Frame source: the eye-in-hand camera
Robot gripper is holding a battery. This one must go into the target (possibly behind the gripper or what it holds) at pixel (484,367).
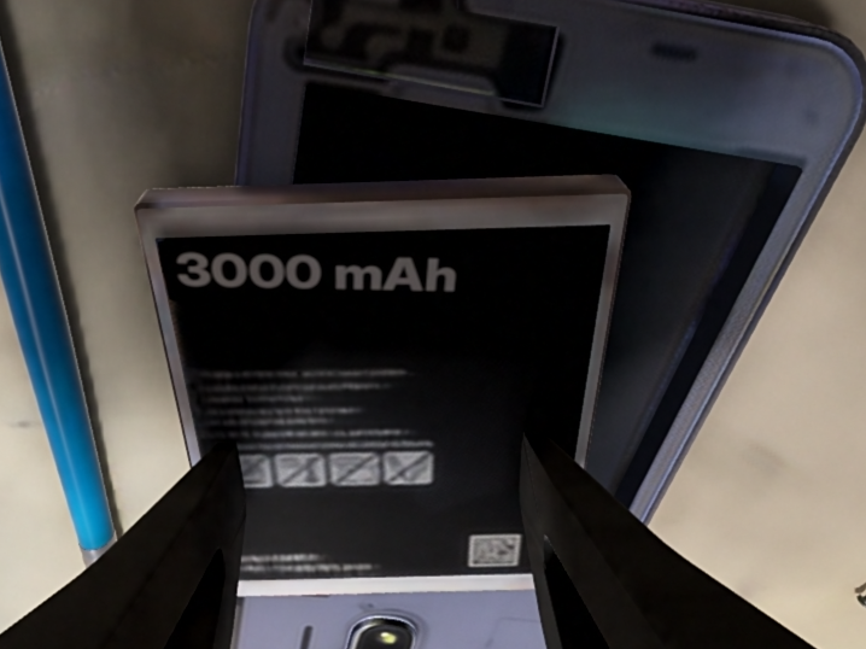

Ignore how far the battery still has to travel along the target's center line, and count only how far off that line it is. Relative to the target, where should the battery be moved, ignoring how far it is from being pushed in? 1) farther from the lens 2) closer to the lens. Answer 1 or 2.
2

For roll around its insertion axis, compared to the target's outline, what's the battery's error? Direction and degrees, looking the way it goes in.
Counterclockwise 12°

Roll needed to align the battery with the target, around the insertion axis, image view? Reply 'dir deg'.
cw 12

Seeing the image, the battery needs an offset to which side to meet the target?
The right

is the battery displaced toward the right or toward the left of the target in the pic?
toward the left
